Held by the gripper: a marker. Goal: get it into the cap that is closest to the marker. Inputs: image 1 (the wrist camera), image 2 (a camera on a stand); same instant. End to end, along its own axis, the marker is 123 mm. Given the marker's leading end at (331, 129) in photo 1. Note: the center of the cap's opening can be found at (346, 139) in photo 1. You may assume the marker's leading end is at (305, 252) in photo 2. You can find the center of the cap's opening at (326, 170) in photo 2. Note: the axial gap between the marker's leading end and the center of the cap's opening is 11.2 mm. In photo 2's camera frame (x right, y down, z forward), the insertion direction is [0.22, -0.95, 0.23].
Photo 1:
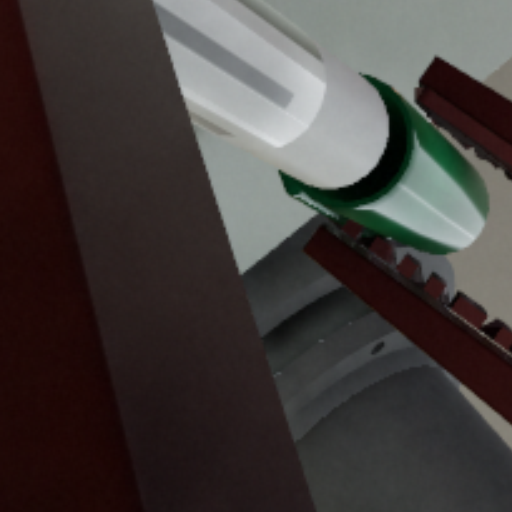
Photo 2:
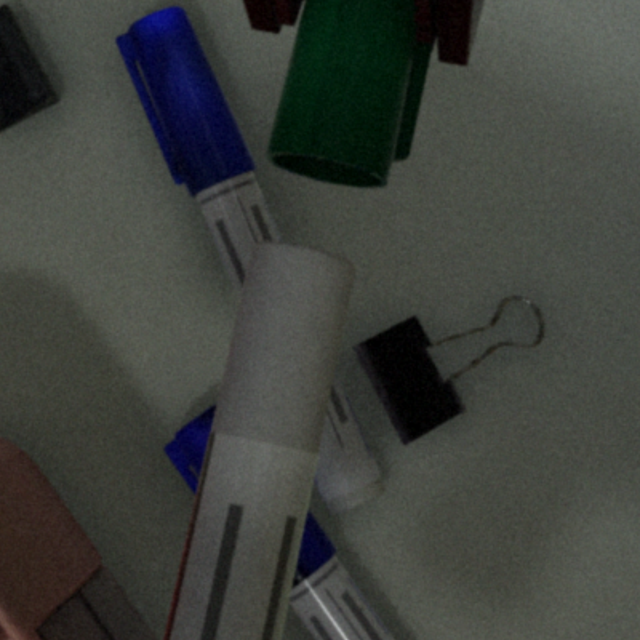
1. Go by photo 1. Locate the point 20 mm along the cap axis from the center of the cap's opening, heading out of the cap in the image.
(293, 102)
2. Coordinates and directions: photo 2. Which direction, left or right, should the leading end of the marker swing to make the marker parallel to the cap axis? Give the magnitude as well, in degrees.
right, 1°
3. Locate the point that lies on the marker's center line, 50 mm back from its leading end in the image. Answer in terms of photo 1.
(164, 21)
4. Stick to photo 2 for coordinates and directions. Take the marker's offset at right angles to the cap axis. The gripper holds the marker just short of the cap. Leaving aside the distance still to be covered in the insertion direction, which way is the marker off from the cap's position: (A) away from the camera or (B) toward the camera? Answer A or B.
B
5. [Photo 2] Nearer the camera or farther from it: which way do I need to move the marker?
Farther from it.
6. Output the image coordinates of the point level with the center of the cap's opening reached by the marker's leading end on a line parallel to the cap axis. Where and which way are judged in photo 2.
(324, 167)
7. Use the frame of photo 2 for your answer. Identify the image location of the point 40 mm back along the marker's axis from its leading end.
(235, 577)
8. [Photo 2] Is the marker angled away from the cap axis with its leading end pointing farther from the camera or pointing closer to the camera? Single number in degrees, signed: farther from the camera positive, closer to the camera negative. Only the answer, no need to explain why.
0
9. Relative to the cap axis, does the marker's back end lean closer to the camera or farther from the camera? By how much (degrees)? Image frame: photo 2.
0°
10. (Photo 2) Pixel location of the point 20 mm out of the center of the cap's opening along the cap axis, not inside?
(292, 323)
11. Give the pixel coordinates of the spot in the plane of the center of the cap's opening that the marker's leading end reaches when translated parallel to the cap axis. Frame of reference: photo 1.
(360, 148)
